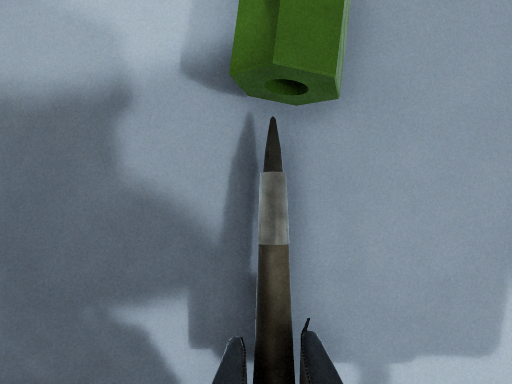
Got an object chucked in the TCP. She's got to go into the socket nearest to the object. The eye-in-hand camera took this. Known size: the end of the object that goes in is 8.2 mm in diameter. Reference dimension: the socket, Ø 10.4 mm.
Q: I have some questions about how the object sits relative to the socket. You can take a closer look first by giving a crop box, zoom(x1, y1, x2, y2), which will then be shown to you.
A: zoom(200, 70, 390, 260)
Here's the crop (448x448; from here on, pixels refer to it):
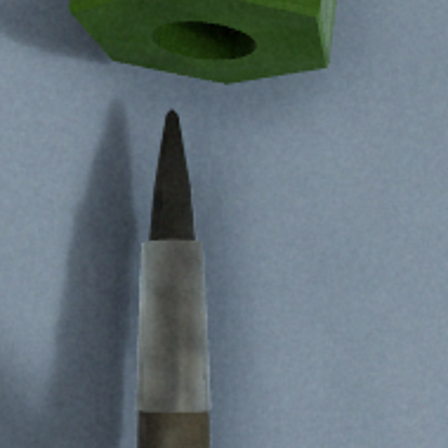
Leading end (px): (171, 107)
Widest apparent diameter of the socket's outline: 105 px
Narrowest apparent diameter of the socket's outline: 37 px
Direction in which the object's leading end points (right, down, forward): [0.00, -1.00, 0.08]
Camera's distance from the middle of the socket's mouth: 8.9 cm
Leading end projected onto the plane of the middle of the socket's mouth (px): (173, 96)
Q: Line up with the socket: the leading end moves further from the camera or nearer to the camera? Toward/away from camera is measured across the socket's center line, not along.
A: Nearer
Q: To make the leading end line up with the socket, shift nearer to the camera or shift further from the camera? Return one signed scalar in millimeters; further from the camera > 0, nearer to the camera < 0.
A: -20.3
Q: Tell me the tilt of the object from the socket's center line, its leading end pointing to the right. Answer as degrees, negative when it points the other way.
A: -7.4
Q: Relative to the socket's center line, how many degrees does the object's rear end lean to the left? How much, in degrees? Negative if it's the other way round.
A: -7.4
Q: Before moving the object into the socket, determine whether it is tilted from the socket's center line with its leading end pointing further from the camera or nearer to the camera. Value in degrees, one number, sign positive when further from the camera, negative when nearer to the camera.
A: 1.1
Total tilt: 7.5 deg
